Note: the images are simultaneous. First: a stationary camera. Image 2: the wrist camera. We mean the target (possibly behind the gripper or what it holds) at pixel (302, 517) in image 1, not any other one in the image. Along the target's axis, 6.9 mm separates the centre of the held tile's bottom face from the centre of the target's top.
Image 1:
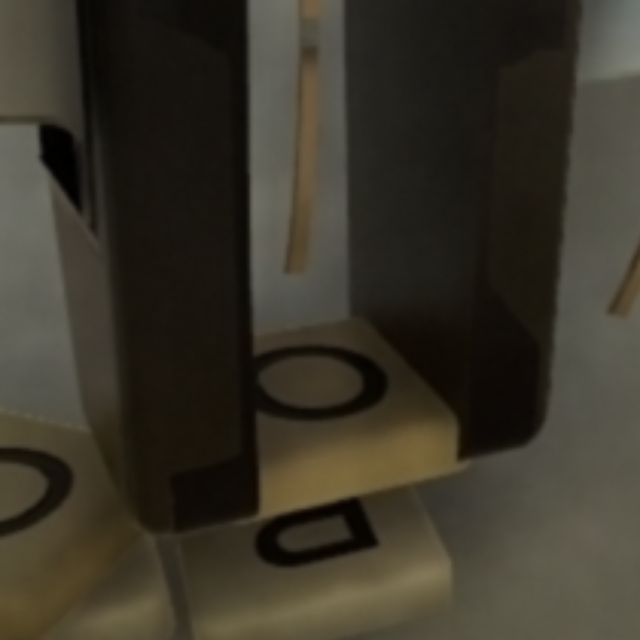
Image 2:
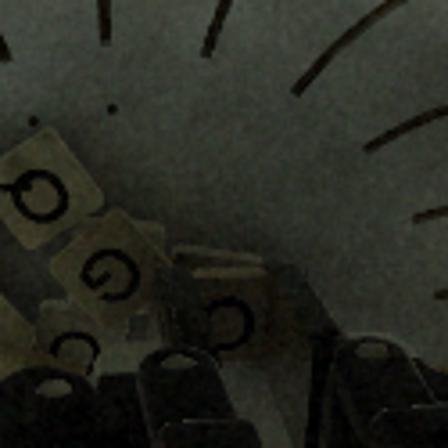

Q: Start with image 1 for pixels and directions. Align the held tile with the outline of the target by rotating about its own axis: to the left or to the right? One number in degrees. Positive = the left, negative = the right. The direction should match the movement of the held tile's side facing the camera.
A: 8

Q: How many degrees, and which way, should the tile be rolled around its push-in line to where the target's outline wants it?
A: 8° clockwise.

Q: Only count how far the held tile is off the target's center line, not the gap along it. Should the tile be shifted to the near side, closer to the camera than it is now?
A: Yes

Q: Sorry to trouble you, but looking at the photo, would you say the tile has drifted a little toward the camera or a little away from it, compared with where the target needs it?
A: away

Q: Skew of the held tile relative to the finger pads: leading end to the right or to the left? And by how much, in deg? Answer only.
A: 0°

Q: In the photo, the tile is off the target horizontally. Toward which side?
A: The right side

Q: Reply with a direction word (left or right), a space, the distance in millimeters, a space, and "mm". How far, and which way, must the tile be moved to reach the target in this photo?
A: left 1 mm

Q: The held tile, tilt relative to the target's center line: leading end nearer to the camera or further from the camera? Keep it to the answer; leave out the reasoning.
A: Nearer

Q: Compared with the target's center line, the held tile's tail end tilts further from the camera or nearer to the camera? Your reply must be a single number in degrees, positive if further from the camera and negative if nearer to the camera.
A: 3

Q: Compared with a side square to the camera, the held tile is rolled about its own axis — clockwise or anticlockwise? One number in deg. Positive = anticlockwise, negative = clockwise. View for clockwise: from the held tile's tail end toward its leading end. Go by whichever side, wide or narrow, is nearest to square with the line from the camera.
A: 20

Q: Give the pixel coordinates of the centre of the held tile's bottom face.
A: (309, 434)

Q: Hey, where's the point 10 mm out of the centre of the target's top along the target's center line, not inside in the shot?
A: (290, 409)

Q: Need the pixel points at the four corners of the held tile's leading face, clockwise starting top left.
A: (150, 400), (375, 359), (478, 470), (220, 533)

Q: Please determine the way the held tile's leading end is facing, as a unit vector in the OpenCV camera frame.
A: [-0.08, 0.88, 0.46]

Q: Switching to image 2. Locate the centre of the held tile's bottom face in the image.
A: (221, 311)

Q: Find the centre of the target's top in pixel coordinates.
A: (212, 299)

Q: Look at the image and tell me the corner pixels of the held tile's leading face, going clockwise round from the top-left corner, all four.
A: (175, 269), (271, 266), (265, 352), (173, 356)

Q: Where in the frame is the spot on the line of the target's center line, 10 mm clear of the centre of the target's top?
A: (215, 322)

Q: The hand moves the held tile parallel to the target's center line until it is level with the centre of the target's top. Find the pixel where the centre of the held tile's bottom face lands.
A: (219, 296)

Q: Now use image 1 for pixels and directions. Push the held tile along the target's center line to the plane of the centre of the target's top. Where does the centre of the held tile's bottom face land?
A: (316, 507)

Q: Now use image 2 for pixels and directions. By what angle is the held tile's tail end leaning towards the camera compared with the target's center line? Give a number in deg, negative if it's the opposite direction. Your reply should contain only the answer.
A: 0
